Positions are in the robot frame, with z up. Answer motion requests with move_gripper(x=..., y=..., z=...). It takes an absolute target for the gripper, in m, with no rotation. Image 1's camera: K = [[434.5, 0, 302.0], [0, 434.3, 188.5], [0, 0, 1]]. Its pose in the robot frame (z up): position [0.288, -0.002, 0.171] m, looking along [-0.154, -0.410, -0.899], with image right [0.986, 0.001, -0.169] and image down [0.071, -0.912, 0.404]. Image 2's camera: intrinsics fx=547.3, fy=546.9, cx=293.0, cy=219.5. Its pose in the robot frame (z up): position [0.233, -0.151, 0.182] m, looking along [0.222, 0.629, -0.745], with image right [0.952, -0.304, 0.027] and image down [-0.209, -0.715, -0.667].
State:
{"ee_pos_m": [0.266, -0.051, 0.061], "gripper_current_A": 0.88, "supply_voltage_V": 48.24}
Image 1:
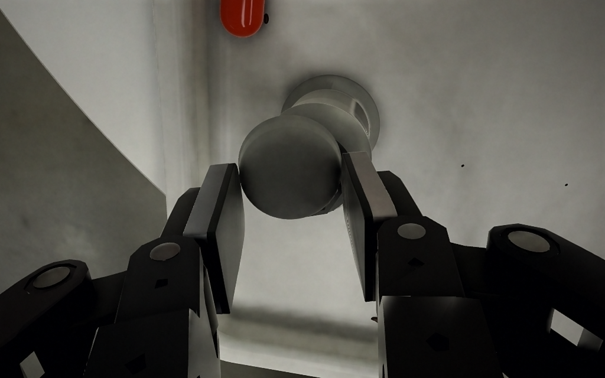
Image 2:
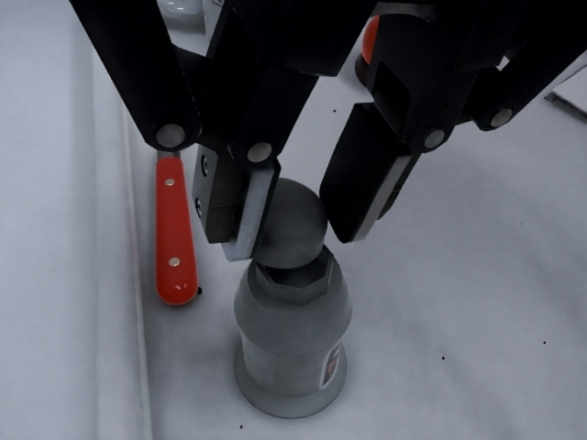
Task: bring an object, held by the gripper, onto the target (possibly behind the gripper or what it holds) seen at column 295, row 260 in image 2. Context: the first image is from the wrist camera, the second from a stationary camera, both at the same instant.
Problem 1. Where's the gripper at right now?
[0.266, -0.051, 0.061]
